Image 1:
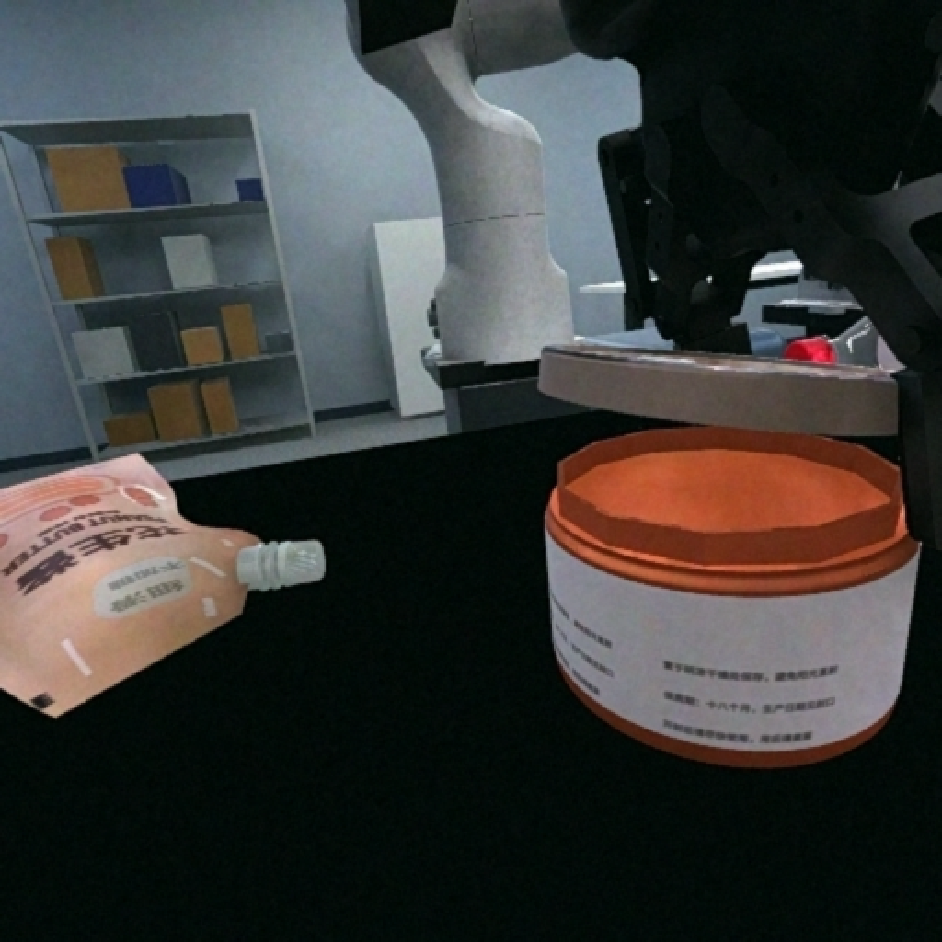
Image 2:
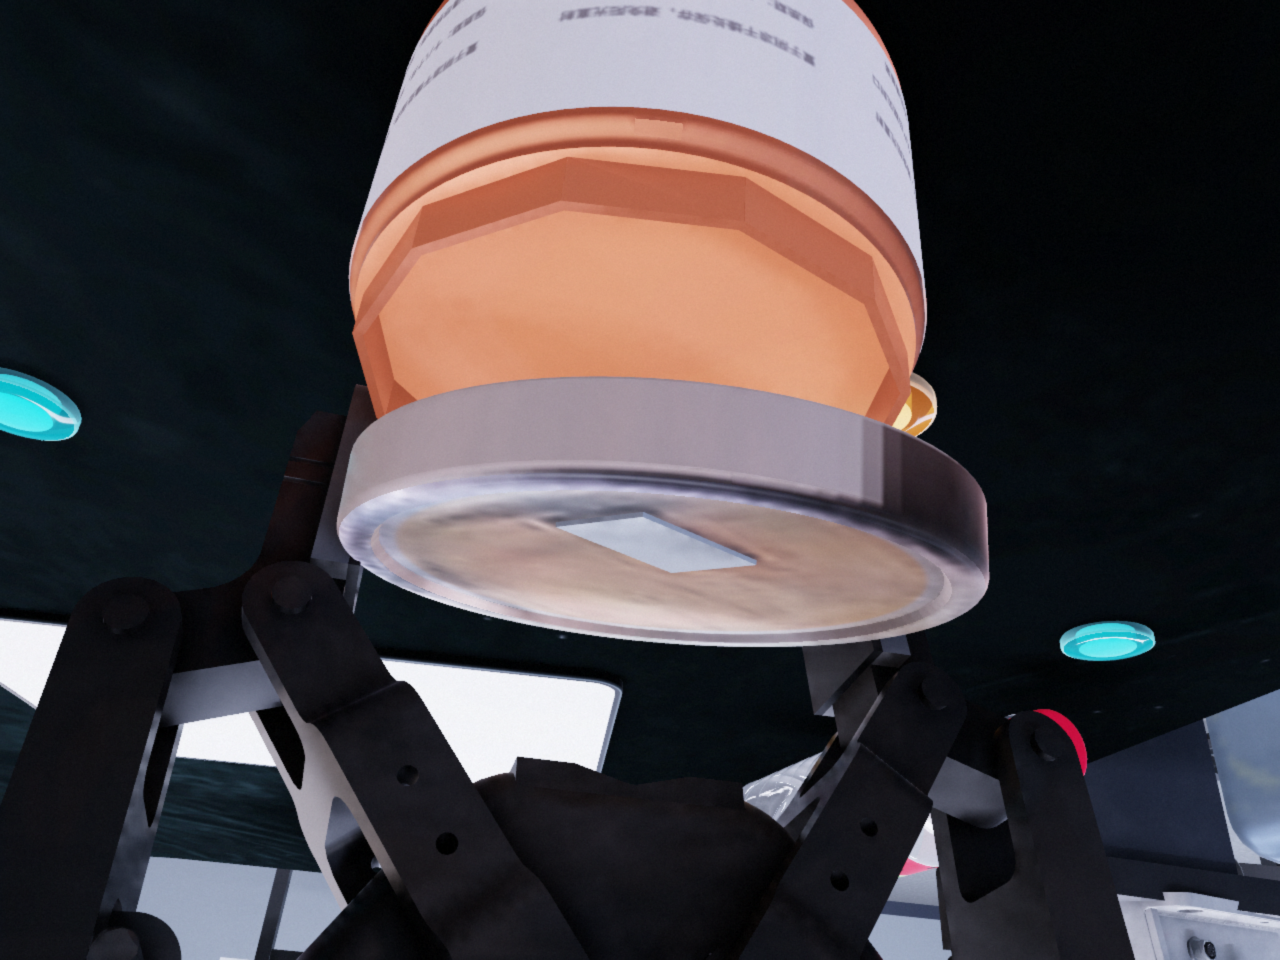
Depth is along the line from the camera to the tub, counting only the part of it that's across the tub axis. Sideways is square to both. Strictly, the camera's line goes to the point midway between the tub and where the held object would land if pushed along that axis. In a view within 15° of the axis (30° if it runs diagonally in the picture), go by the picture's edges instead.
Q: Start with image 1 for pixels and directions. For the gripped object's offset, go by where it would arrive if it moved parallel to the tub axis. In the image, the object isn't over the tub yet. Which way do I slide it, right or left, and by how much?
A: Right, 1.4 mm
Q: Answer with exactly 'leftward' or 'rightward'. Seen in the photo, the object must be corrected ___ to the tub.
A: rightward
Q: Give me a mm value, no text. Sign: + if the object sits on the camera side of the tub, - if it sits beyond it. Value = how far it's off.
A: -7.2
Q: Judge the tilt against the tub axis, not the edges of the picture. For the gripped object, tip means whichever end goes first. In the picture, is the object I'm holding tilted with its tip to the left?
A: Yes
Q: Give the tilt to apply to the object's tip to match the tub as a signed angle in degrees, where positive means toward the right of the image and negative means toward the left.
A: +8°
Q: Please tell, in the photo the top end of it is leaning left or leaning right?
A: right
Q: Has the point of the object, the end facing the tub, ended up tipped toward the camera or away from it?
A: Toward the camera
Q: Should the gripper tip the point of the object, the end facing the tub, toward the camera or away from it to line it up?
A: Away from it
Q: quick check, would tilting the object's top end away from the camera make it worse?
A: yes
